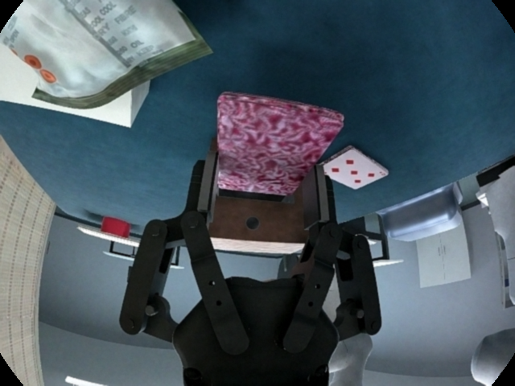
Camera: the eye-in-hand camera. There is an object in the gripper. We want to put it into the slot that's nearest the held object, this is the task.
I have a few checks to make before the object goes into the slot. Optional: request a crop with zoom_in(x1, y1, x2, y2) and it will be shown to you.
zoom_in(150, 30, 330, 210)
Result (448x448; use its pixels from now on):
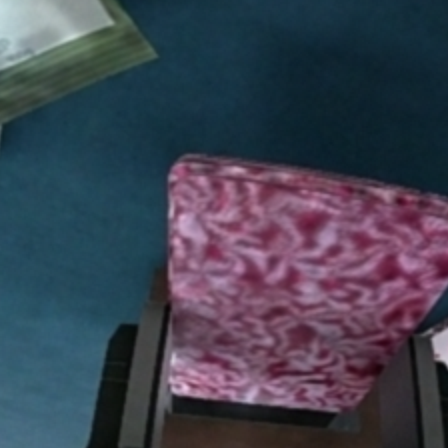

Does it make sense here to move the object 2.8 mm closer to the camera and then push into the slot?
No. That move goes the wrong way. Shift the object 2.8 mm farther from the camera. Then slide it straight in.

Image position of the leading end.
(263, 396)

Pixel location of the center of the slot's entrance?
(259, 407)

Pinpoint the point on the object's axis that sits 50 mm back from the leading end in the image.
(295, 304)

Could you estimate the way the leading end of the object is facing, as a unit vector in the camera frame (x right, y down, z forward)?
[-0.15, 0.40, 0.90]

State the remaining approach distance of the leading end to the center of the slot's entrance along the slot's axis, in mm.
15.0 mm

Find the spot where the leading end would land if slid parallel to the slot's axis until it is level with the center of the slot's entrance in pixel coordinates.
(256, 414)
